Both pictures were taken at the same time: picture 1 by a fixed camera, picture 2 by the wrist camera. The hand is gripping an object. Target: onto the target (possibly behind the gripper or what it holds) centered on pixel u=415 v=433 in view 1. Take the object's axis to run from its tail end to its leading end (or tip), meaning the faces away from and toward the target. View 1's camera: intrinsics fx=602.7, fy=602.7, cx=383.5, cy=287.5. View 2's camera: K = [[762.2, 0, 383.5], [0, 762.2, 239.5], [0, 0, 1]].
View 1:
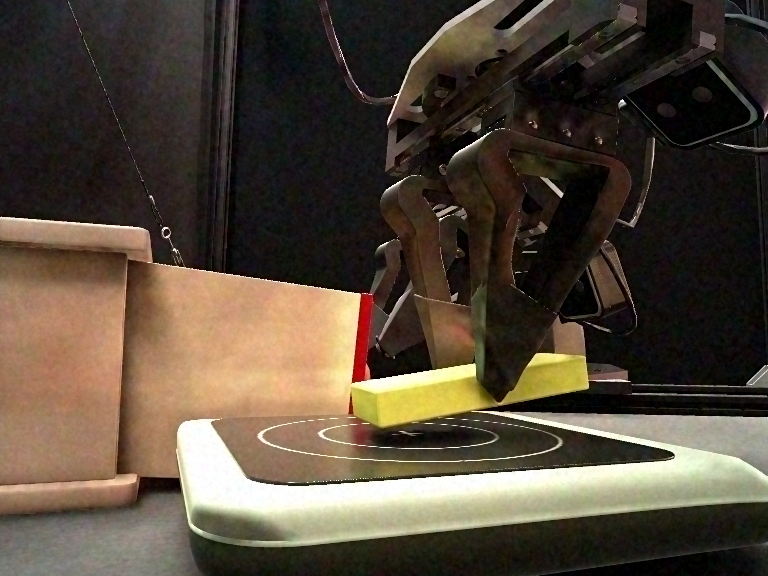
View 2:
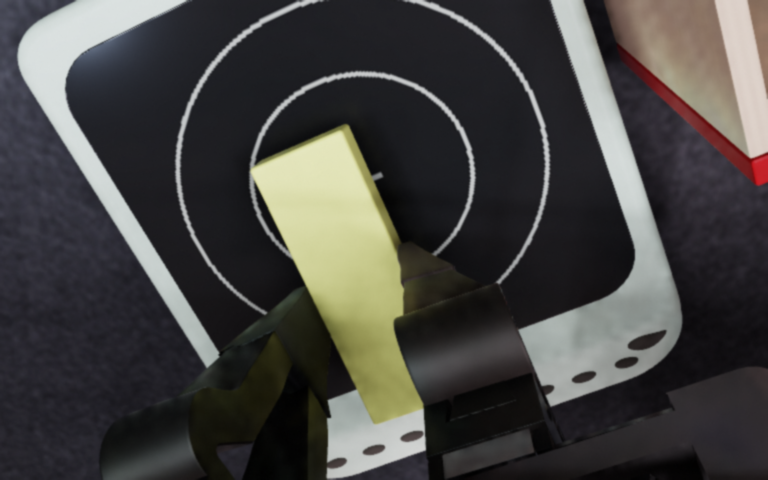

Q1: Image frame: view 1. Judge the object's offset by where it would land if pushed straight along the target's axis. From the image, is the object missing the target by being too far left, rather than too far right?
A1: No

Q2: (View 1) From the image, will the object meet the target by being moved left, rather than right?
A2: Yes

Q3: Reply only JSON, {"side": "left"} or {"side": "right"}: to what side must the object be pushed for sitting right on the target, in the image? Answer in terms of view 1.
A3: {"side": "left"}

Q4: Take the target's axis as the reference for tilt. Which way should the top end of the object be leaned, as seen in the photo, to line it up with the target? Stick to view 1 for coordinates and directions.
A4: Right

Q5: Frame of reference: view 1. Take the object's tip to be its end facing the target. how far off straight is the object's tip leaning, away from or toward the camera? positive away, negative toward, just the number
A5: +5°

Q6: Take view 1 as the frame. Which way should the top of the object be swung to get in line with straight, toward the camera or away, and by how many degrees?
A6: Away from the camera, 5°

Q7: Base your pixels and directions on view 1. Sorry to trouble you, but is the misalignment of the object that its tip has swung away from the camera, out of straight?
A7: Yes
